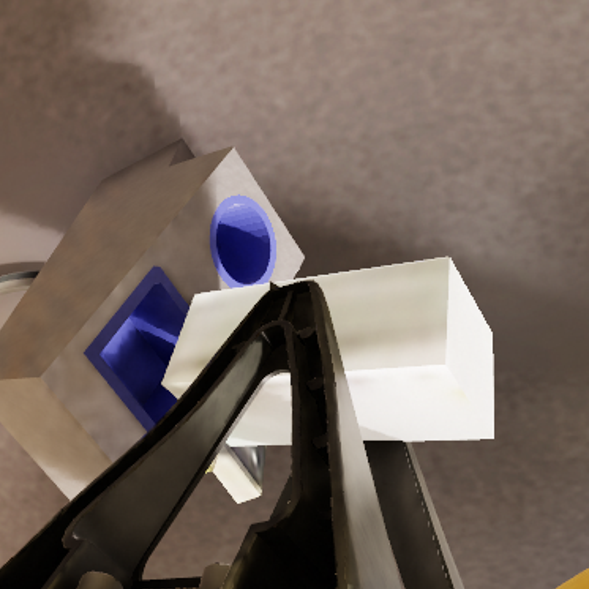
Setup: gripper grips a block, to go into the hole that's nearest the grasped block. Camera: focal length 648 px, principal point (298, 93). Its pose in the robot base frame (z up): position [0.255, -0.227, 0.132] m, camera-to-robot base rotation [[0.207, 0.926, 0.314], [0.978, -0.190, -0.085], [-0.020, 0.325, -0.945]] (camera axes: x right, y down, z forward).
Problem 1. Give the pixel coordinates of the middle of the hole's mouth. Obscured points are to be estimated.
(165, 360)
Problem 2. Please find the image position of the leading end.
(213, 367)
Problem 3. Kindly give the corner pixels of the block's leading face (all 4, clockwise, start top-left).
(196, 290), (255, 354), (230, 446), (161, 383)
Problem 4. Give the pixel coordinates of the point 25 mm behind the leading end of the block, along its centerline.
(300, 362)
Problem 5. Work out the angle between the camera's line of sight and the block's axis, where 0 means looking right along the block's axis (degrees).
53.2
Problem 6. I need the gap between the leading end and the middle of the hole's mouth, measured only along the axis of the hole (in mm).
12.3
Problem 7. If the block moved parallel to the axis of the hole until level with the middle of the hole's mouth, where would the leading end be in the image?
(179, 370)
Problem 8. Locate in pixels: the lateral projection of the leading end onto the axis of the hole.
(199, 357)
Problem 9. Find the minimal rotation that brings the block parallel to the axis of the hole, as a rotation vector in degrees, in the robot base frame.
[6, -1, 6]
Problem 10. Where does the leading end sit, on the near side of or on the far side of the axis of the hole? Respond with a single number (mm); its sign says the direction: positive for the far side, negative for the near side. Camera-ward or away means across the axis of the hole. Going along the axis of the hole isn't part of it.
4.7
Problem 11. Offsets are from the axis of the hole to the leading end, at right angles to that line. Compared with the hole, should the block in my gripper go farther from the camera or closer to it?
It should go closer to the camera.
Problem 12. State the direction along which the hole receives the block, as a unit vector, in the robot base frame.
[0.28, -0.86, -0.42]
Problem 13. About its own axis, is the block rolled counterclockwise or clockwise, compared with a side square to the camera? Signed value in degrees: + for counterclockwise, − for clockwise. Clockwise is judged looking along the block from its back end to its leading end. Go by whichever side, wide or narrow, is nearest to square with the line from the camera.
-30.4
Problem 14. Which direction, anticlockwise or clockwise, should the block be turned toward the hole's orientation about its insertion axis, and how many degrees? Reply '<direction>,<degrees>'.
clockwise,12.9
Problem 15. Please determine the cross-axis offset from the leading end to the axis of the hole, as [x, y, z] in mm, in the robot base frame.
[-4.7, -2.1, 1.3]
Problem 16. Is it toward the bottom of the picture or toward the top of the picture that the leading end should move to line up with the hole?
Up
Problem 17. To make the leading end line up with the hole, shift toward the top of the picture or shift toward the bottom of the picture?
Up
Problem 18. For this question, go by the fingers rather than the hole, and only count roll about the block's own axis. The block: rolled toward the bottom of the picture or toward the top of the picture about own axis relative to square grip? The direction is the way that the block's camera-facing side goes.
Down
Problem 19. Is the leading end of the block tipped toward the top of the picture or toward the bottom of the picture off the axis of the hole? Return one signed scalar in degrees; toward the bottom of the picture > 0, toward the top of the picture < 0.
-0.5
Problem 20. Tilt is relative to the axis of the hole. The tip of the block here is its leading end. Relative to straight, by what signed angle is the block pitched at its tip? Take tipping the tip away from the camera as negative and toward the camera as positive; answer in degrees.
+8.8°
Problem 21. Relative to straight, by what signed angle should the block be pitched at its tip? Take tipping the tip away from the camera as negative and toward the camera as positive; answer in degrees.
-8.8°
